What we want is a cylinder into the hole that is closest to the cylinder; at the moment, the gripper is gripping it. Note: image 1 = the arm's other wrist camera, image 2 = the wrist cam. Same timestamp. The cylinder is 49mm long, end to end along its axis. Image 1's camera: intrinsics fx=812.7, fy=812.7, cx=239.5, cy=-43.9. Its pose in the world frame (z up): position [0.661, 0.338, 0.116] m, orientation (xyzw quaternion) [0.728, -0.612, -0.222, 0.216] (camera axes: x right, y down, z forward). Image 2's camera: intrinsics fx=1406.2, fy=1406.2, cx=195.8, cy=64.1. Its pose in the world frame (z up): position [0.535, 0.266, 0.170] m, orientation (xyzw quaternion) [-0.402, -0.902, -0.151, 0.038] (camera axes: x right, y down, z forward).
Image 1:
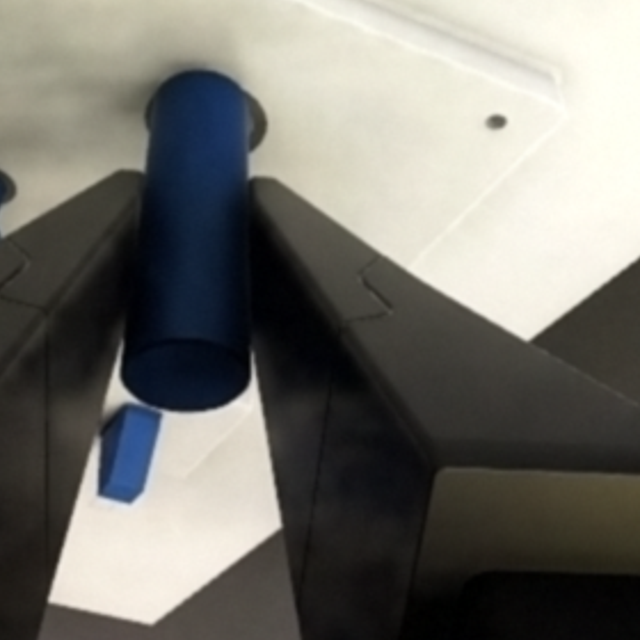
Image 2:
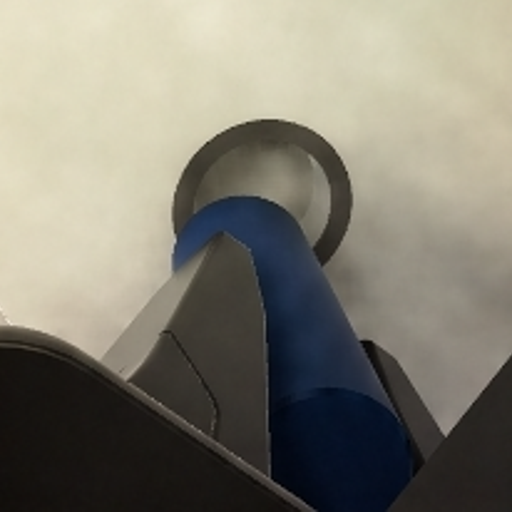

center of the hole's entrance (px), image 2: x=263, y=208
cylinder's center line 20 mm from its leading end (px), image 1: x=195, y=194
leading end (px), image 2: x=239, y=258
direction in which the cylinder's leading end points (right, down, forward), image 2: [-0.11, -0.25, 0.96]

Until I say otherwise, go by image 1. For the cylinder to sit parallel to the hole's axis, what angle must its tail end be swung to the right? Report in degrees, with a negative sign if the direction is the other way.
-3

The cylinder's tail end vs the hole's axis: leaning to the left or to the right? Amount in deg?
3° right
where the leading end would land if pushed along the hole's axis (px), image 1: x=201, y=97
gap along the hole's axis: 1 mm
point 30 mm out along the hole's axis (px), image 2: x=334, y=310

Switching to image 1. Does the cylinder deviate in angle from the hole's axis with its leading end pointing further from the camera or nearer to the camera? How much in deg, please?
3° further

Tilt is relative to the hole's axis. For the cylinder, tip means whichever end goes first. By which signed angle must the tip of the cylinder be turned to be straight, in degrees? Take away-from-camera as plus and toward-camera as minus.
-3°
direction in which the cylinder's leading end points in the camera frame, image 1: [0.00, -0.55, 0.84]
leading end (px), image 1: x=200, y=103
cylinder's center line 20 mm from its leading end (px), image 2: x=267, y=331
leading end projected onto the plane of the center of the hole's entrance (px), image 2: x=237, y=254
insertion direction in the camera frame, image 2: [-0.19, -0.24, 0.95]

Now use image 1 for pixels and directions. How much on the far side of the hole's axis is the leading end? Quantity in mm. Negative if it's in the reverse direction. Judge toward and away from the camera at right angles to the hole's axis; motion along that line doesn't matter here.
-6

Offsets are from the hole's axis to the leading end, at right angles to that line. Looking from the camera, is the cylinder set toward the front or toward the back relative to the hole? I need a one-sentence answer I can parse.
It is set toward the front.
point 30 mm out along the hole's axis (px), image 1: x=187, y=272
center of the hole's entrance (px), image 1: x=205, y=122
